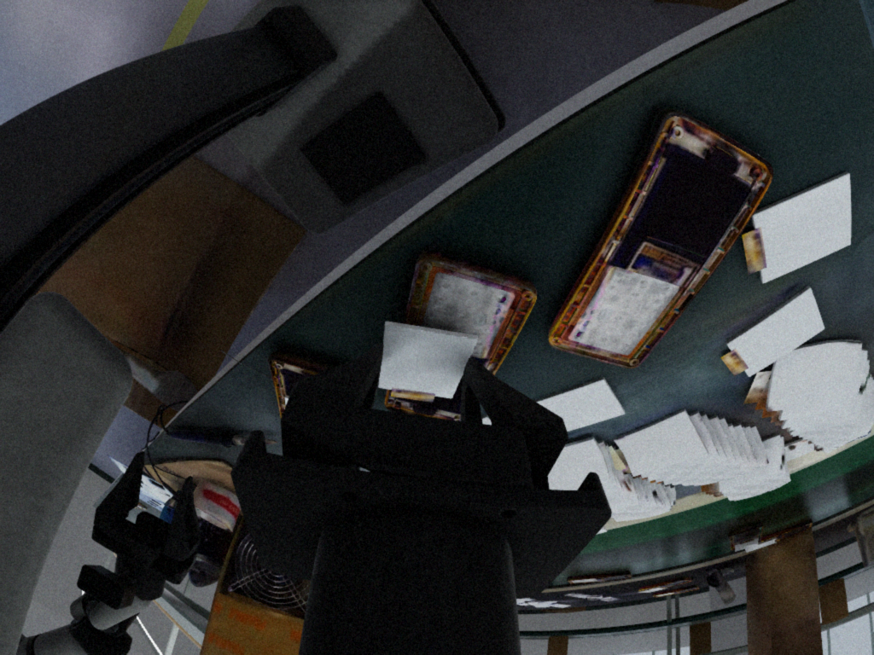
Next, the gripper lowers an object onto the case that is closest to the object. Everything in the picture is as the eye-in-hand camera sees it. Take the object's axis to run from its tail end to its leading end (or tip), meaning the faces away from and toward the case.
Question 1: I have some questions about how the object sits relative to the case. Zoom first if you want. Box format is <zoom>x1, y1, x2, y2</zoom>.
<zoom>270, 130, 650, 510</zoom>
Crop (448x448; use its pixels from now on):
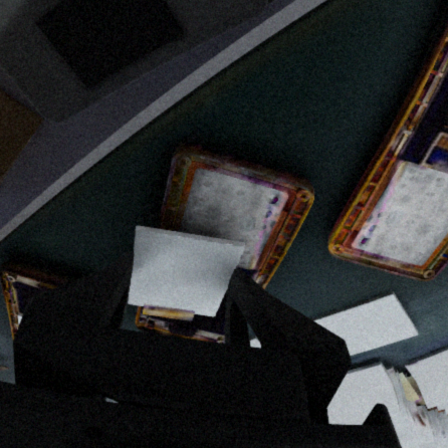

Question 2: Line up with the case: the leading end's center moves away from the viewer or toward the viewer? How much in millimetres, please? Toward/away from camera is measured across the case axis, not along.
6.8 mm away

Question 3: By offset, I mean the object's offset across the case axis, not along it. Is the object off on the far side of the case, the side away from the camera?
No

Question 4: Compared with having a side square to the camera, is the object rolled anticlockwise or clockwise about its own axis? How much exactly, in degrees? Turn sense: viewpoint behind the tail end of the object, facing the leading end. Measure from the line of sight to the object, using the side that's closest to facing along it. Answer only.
5° clockwise
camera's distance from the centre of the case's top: 21.0 cm
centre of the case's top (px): (208, 273)
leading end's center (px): (180, 274)

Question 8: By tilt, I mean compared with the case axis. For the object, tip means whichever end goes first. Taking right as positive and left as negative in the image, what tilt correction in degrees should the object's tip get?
5°
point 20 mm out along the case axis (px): (201, 309)

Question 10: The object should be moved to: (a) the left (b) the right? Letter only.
b

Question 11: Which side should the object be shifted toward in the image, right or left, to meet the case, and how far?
Right, 11.5 mm

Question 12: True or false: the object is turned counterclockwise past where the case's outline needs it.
True
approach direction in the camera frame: [0.15, -0.70, 0.70]
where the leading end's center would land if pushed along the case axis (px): (184, 258)
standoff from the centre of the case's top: 9.3 mm

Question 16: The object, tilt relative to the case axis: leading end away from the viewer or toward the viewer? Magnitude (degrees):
7° toward

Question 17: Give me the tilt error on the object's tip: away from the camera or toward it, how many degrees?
Toward the camera, 7°
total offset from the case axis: 13.4 mm
